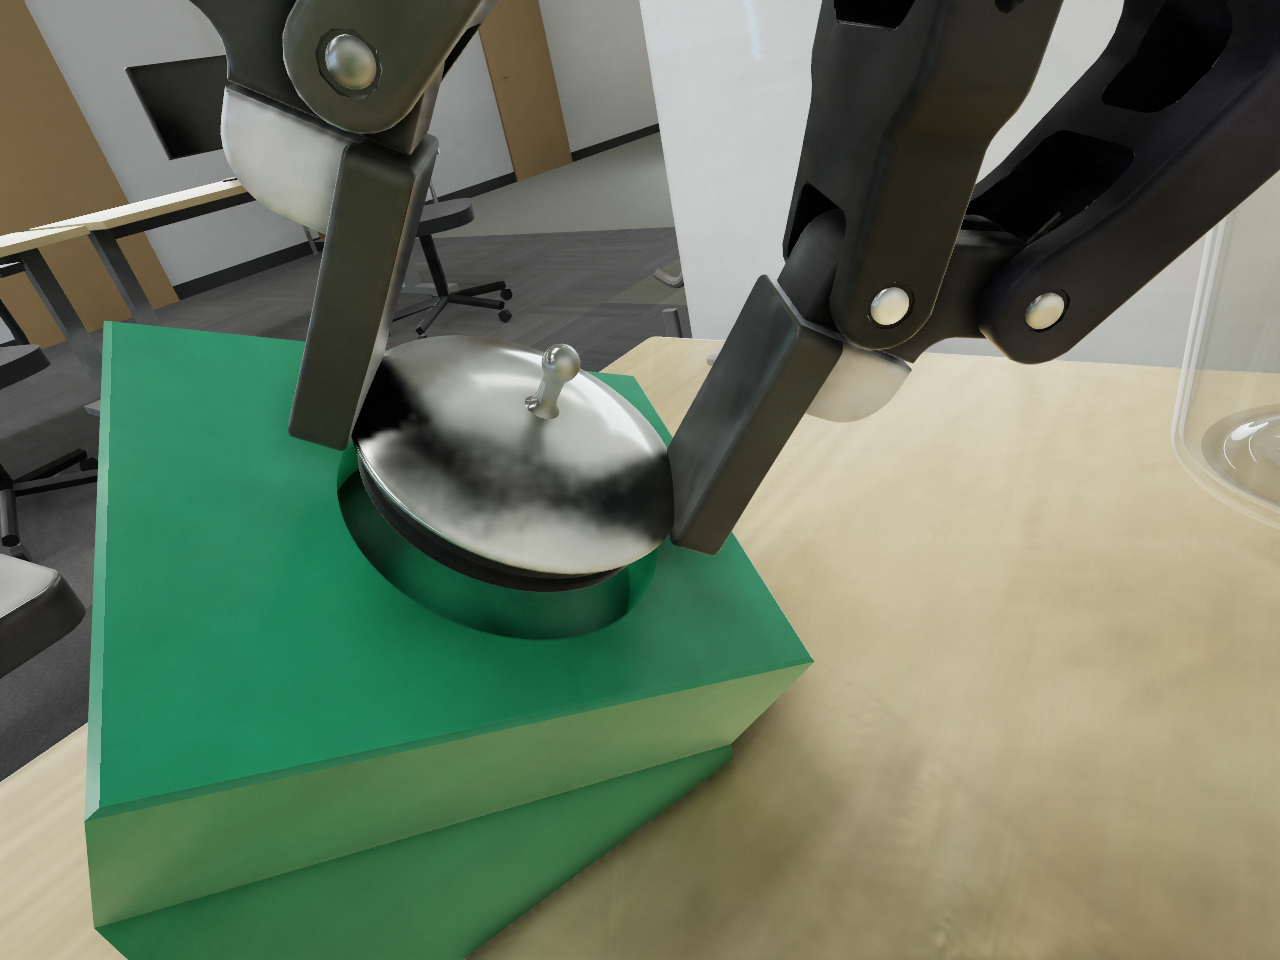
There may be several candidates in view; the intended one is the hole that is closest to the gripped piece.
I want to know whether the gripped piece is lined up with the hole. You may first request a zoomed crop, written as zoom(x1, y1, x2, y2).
zoom(150, 80, 890, 820)
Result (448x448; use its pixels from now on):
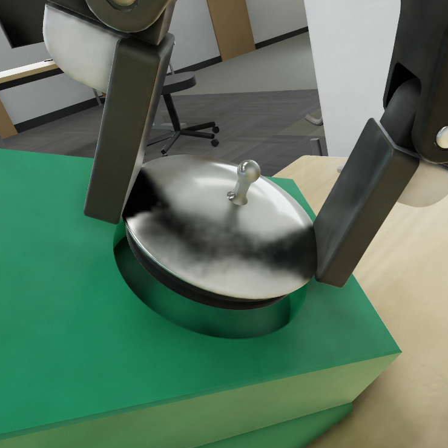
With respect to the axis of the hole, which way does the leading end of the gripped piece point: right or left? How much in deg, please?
1° right
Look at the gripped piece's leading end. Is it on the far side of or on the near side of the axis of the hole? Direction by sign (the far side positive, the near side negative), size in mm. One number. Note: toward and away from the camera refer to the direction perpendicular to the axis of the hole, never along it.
-3.4
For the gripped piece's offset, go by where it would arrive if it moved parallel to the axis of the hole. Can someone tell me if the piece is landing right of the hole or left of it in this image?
It's landing left of it.
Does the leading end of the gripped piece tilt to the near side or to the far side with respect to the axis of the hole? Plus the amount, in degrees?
0°
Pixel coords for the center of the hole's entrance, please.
(218, 255)
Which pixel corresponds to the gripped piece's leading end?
(219, 239)
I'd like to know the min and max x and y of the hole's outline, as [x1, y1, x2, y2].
[113, 191, 306, 338]
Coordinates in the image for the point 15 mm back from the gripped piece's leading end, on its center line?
(238, 194)
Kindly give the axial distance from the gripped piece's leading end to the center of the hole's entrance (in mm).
8.2
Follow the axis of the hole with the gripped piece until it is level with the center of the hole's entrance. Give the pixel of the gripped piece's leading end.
(210, 260)
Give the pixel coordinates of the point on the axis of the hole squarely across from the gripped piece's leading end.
(228, 233)
